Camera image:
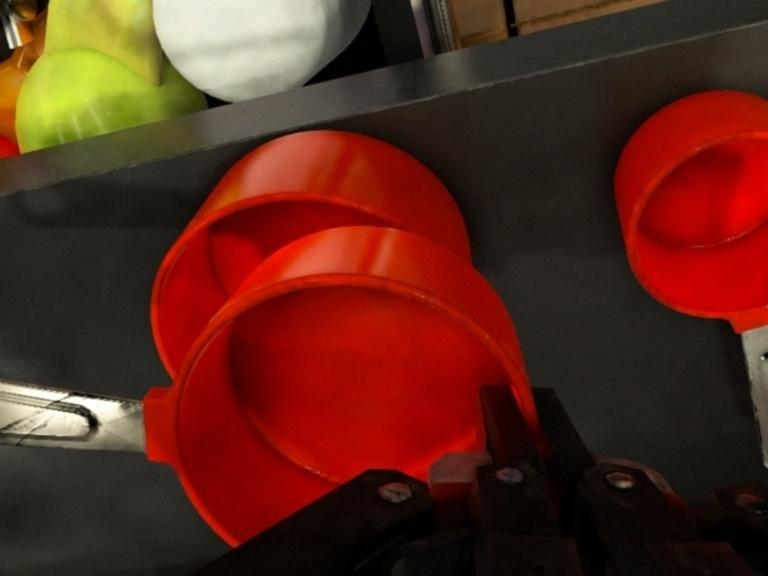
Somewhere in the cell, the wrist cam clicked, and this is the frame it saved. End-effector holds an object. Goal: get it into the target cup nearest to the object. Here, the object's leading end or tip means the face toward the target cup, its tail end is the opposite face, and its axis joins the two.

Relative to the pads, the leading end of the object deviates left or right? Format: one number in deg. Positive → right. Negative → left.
+5.4

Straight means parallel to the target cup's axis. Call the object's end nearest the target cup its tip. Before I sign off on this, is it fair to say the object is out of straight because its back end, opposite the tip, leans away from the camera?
No

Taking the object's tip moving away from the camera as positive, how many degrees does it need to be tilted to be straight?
-10.4°

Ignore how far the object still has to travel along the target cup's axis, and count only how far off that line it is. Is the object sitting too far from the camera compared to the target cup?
No

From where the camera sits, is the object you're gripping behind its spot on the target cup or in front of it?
In front

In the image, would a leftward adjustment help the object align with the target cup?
Yes

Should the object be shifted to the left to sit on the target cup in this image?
Yes

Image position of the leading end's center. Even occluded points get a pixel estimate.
x=369, y=366

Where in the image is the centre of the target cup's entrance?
x=312, y=341

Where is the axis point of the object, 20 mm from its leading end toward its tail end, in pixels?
x=359, y=411

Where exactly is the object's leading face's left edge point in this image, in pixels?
x=224, y=332

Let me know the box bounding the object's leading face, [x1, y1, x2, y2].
[223, 223, 520, 489]

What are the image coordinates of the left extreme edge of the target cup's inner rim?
x=157, y=308

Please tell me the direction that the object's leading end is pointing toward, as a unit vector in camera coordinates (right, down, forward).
[0.09, -0.38, 0.92]

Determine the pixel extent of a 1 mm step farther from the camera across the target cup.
2.9

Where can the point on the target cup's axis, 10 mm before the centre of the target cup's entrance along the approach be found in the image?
x=306, y=365

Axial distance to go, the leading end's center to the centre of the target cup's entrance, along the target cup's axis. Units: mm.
23 mm

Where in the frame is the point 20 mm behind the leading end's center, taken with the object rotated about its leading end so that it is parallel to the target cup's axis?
x=359, y=425

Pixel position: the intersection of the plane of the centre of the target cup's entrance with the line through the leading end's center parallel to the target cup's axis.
x=378, y=310

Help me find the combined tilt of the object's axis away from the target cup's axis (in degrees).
10.7
